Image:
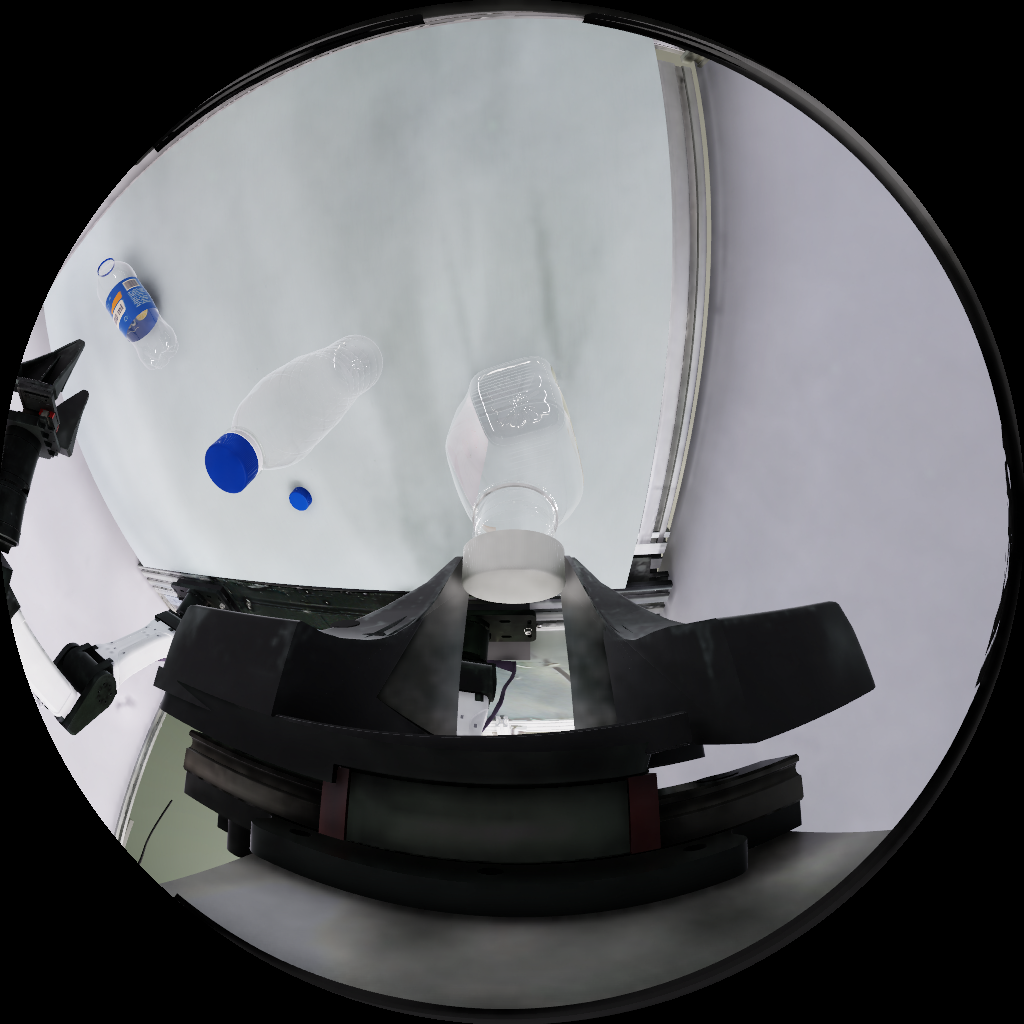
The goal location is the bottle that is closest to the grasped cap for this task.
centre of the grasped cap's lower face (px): (513, 553)
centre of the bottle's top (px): (514, 542)
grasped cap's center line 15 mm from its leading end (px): (513, 587)
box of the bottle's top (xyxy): [474, 509, 555, 570]
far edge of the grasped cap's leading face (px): (512, 573)
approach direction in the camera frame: [0.02, -0.58, 0.81]
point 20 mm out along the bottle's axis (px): (513, 573)
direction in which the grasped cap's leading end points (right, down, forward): [0.01, -0.85, 0.53]
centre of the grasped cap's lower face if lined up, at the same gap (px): (514, 561)
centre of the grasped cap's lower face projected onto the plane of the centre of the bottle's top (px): (514, 534)
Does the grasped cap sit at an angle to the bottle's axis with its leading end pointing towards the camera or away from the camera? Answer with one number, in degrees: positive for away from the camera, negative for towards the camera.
-22
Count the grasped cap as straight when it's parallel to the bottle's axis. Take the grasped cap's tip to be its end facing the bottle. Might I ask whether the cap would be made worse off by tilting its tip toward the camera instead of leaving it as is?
Yes
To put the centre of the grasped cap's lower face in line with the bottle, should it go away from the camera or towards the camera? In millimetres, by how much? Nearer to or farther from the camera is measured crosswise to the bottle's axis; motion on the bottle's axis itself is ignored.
away, 4.7 mm
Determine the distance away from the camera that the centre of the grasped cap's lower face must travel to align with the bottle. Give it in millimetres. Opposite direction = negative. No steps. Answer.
4.7
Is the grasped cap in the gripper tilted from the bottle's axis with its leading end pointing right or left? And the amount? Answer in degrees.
left, 1°
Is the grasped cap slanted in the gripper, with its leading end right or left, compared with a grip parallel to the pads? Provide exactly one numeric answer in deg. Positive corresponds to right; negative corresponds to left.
0
